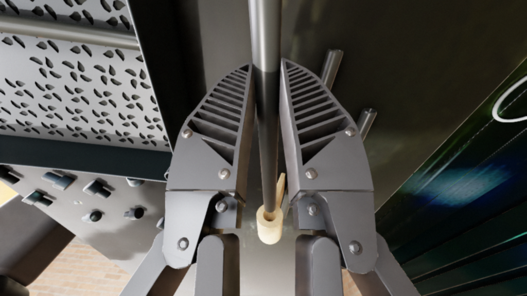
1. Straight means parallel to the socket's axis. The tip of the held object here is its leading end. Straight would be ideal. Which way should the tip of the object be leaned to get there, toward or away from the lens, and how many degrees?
Toward the lens, 6°
